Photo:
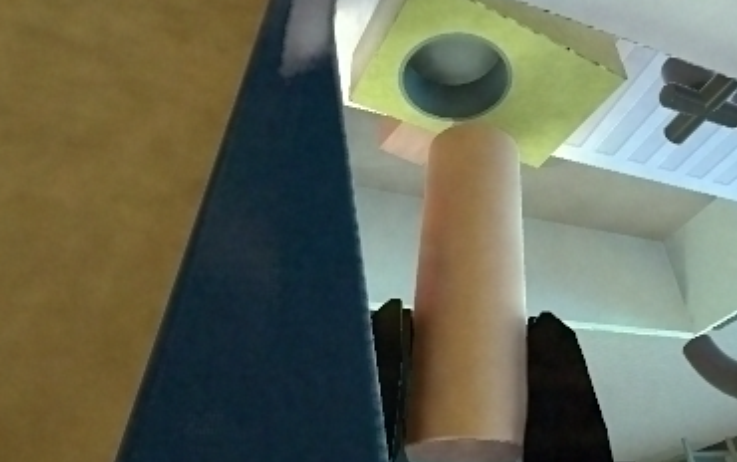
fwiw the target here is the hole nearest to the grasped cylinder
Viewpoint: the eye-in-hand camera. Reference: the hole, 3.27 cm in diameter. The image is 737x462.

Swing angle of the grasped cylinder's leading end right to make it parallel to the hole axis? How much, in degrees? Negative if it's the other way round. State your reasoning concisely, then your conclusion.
Leading end at (474, 155)
50 mm back along its center line: (470, 295)
If it were straight, that would be at (489, 296)
The difference has a component of 18.7 px left
At about 3.77 px/mm, that's 18.7 / 3.77 = 5.0 mm
Its back end leans asin(5.0 / 50) = 6° that way, so its leading end points right
So: -6
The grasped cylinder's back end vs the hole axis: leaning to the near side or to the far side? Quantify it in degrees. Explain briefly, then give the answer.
If it were straight, the grasped cylinder would be seen about 49° from end-on
It's seen about 48° from end-on
Its back end leans 49 - 48 = 1° to the near side, so its leading end points to the far side
So: near side, 1 deg
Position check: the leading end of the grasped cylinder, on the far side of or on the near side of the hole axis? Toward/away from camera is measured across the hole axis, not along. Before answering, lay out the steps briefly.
Leading end at (474, 155), hole at (456, 80)
Gap along the axis ≈ 15.3 mm
Pushed straight in, it lands at (470, 121)
Its miss has a component of 42.0 px to the far side
Scale that way ≈ 2.28 px/mm
Offset = 42.0 / 2.28 = 18.4 mm
So: far side
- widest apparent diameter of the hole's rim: 105 px
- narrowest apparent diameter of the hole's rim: 81 px
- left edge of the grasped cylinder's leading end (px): (428, 156)
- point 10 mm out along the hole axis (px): (458, 103)
